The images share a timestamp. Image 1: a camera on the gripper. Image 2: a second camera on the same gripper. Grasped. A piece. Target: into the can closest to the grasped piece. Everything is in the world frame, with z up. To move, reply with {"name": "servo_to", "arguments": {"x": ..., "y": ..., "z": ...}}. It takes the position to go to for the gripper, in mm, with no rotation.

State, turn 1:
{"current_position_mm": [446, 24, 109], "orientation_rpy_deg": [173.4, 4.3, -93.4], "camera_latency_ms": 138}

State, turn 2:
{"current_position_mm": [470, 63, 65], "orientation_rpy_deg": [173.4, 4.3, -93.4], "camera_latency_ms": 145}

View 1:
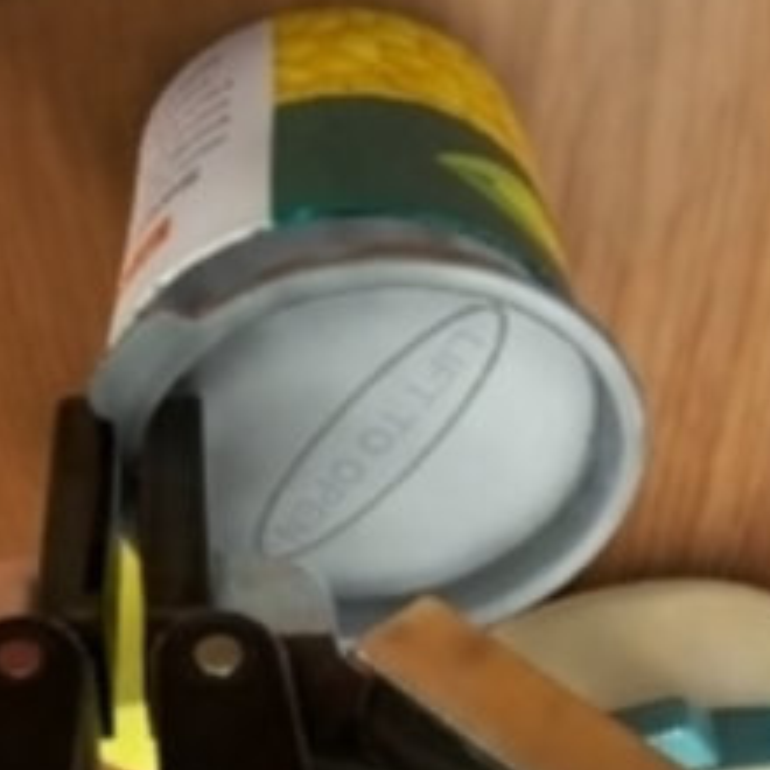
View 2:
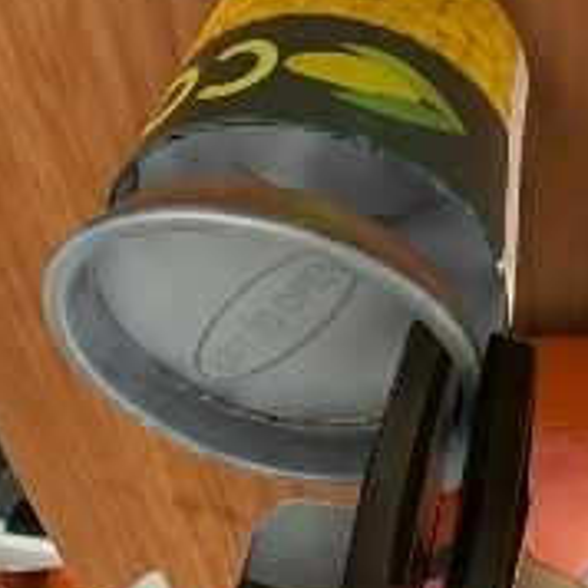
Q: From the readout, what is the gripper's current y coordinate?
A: 63
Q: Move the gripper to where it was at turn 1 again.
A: {"name": "servo_to", "arguments": {"x": 446, "y": 24, "z": 109}}
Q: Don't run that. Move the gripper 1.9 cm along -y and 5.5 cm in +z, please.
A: {"name": "servo_to", "arguments": {"x": 470, "y": 44, "z": 120}}
